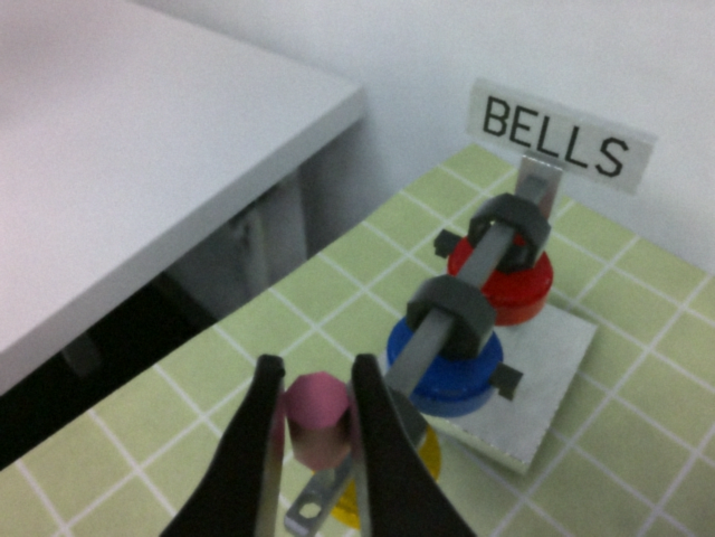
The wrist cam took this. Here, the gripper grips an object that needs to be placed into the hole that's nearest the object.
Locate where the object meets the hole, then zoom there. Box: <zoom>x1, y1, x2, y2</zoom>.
<zoom>270, 417, 390, 537</zoom>
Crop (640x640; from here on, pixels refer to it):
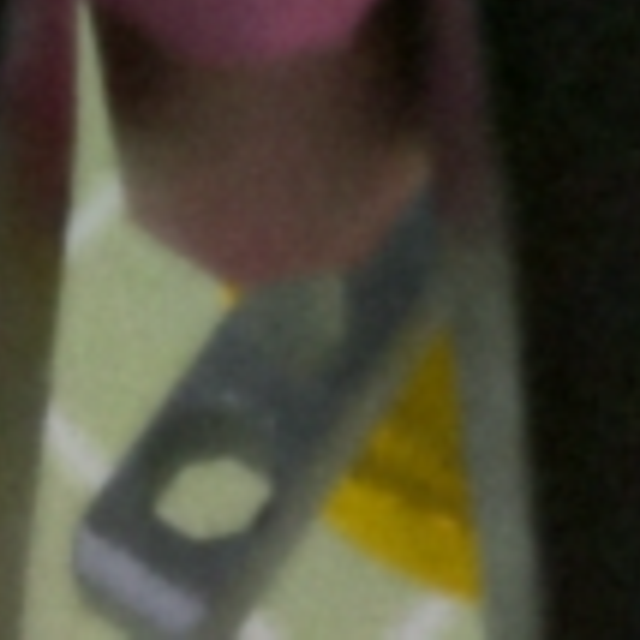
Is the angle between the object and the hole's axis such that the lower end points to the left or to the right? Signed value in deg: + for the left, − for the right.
-0.5
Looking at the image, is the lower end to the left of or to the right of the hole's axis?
Right
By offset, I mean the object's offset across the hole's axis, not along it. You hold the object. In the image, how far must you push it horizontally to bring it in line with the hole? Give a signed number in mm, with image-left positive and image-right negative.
+5.4 mm
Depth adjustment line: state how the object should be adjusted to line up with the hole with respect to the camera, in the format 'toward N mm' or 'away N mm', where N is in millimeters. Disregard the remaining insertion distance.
toward 4.5 mm
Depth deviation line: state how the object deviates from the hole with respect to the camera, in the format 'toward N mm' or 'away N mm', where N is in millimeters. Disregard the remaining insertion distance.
away 4.5 mm
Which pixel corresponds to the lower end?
[299, 362]
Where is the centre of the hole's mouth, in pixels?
[210, 472]
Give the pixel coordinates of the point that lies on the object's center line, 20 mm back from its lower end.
[279, 193]
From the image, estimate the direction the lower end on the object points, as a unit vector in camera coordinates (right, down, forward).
[0.01, 0.66, 0.75]
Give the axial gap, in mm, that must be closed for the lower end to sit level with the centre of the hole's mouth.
1.9 mm
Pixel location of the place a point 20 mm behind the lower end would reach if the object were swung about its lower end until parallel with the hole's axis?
[283, 194]
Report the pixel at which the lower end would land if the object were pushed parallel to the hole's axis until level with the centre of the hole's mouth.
[300, 376]
